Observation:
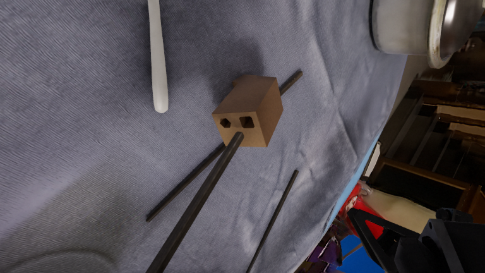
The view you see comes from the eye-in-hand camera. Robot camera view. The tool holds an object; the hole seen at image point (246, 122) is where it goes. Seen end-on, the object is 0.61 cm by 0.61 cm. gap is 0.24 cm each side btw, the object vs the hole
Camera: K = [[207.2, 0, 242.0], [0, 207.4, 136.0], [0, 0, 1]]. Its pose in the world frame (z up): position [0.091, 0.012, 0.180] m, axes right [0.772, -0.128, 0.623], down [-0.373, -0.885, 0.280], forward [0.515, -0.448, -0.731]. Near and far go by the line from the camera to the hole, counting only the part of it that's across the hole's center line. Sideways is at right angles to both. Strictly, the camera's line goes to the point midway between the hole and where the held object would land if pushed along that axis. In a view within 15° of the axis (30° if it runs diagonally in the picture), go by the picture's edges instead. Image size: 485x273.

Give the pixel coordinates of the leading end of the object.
(241,133)
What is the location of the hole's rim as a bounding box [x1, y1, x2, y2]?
[238, 116, 255, 128]
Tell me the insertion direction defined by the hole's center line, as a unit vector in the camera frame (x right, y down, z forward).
[0.37, -0.62, 0.69]
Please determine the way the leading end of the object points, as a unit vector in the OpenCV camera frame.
[0.42, -0.69, 0.59]
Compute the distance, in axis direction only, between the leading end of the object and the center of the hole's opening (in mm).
6 mm
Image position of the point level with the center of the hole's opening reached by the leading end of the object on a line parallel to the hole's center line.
(244,128)
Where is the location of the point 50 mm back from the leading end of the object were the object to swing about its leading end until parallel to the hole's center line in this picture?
(209,184)
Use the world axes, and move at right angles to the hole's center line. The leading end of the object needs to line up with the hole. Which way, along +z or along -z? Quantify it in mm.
+z, 4 mm
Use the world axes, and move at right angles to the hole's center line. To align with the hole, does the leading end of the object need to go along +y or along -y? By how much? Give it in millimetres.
+y, 6 mm
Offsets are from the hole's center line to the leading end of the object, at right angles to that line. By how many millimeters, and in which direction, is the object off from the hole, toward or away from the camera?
7 mm away from the camera
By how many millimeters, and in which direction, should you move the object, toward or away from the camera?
7 mm toward the camera
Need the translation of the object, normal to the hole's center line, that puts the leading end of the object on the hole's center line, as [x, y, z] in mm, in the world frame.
[0.7, 6.0, 3.8]
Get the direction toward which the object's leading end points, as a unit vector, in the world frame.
[0.89, 0.29, -0.36]
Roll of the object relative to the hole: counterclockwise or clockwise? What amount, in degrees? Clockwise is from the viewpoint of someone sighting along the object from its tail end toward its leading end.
Can't tell exactly from this view: somewhere between 9 degrees clockwise and 31 degrees counterclockwise. I'd look again from closer, or from another side.
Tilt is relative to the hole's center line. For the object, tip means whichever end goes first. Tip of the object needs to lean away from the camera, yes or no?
Yes
